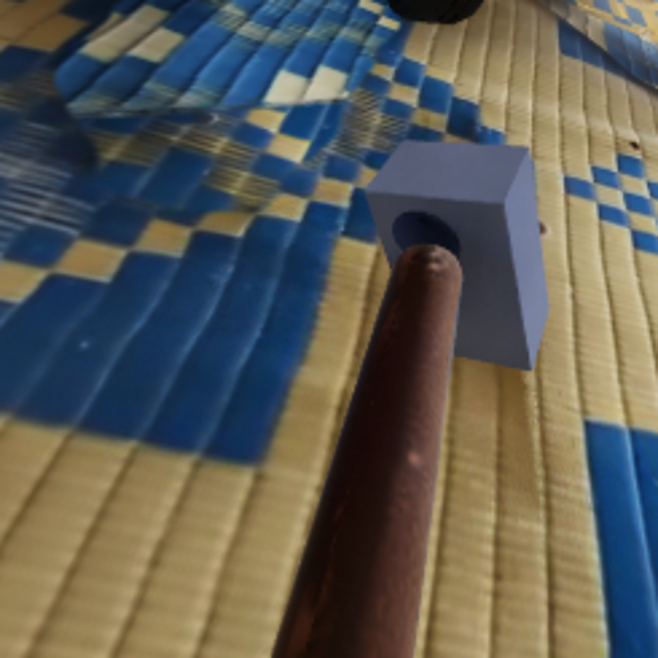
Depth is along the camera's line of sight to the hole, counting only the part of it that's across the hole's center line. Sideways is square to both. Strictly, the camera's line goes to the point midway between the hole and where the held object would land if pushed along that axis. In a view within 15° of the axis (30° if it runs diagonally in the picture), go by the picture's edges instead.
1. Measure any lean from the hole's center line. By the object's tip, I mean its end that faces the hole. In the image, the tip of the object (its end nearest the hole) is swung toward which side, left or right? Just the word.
left

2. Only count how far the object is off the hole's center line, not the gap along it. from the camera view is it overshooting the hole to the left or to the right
to the right

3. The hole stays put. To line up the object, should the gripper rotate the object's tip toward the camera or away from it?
Rotate the tip 13° toward the camera.

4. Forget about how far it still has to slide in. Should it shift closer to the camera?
No
